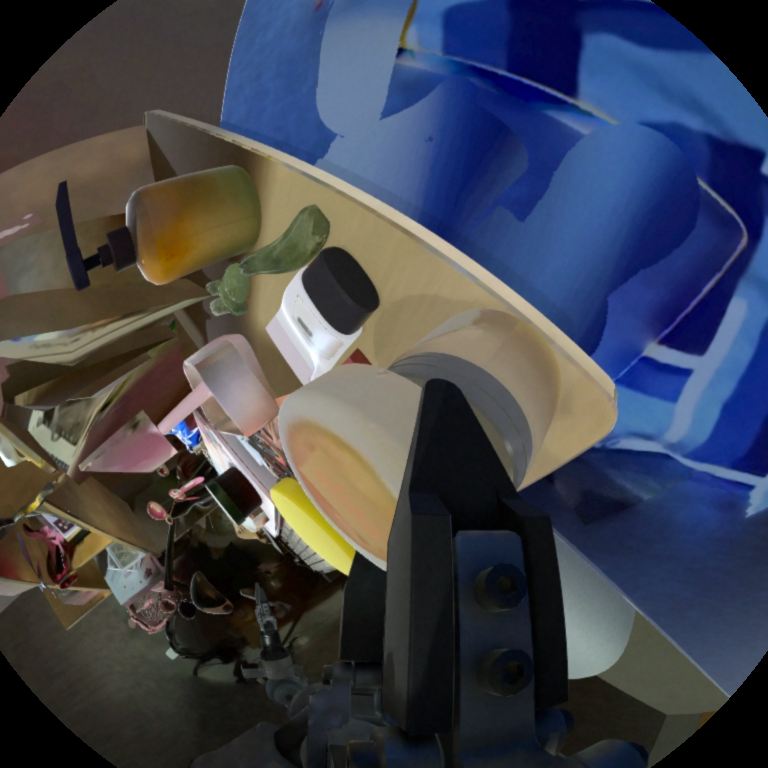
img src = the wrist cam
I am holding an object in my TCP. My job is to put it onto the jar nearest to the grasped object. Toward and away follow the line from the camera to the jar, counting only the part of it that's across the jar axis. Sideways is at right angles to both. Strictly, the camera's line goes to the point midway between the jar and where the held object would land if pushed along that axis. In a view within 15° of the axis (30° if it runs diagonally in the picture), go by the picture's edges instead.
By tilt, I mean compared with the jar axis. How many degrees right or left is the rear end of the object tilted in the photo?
3.0° left.
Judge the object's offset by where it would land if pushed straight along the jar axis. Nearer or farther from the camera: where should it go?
farther
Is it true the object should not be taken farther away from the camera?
No
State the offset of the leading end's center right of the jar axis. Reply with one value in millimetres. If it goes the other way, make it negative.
-4
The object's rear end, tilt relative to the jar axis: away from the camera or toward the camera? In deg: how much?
toward, 0.8 deg
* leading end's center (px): [395, 472]
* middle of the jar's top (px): [430, 453]
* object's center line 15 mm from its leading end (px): [360, 506]
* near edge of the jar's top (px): [476, 402]
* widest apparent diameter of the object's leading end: 238 px
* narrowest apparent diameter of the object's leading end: 127 px
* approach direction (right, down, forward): [0.61, -0.50, 0.62]
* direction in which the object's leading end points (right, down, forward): [0.65, -0.46, 0.61]
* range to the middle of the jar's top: 10.9 cm
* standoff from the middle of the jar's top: 18 mm
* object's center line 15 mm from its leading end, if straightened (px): [362, 508]
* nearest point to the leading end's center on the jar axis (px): [399, 490]
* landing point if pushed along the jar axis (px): [428, 435]
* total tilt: 3.1 deg
